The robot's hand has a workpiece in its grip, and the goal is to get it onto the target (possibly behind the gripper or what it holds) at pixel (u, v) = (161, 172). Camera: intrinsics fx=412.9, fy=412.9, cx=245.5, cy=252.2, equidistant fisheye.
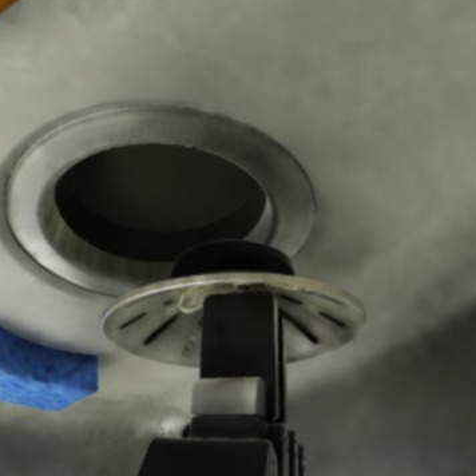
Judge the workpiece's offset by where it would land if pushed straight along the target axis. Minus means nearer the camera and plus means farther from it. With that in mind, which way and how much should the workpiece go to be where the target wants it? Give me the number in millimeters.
+4.3 mm
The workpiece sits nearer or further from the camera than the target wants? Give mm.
Nearer, 4.3 mm.
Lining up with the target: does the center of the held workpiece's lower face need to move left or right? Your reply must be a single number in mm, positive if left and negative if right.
26.1
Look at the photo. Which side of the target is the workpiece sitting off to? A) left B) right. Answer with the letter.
B
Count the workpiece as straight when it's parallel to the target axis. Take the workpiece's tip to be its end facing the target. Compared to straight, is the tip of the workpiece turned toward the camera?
Yes
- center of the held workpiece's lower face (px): (232, 265)
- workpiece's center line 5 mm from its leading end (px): (232, 278)
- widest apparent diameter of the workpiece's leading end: 111 px
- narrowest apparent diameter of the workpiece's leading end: 53 px
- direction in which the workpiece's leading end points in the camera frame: [-0.04, -0.87, 0.50]
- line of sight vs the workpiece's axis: 62°
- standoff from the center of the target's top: 47.9 mm
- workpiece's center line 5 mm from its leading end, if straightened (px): (233, 277)
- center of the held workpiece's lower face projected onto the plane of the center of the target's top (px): (224, 164)
